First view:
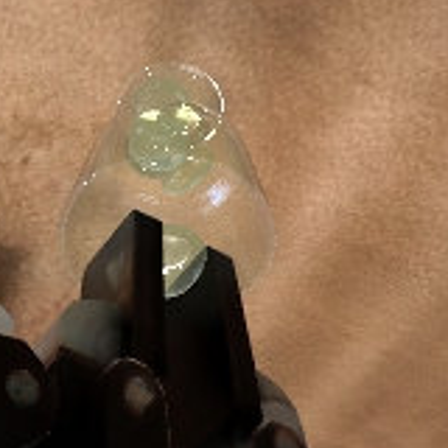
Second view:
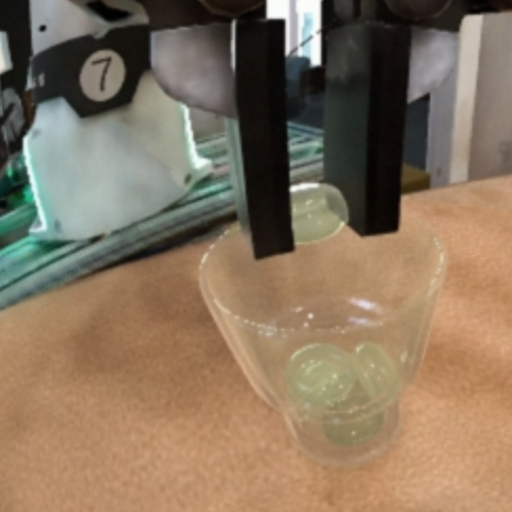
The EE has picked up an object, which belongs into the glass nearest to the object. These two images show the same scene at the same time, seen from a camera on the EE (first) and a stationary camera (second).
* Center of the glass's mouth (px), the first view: (167, 244)
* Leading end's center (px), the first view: (165, 249)
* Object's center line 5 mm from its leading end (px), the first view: (165, 266)
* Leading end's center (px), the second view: (309, 228)
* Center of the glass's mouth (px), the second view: (321, 248)
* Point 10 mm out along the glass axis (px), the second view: (317, 203)
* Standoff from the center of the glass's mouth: 4.1 mm
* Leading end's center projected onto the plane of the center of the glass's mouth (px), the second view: (310, 246)
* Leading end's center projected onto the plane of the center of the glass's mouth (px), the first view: (165, 236)
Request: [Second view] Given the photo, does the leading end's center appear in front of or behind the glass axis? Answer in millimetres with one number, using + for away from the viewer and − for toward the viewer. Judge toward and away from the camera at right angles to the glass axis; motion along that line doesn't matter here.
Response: 1.1
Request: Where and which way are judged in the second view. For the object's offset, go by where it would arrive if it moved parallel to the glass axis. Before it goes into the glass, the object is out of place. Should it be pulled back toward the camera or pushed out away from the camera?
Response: Pulled back
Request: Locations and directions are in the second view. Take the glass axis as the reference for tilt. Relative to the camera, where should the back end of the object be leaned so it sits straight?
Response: Toward the camera
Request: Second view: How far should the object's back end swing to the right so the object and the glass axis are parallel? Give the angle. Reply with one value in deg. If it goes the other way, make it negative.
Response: 2
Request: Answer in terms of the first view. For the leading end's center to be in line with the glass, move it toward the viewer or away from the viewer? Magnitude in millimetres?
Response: Away, 2.4 mm
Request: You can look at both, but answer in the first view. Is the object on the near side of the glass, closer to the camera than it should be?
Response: Yes
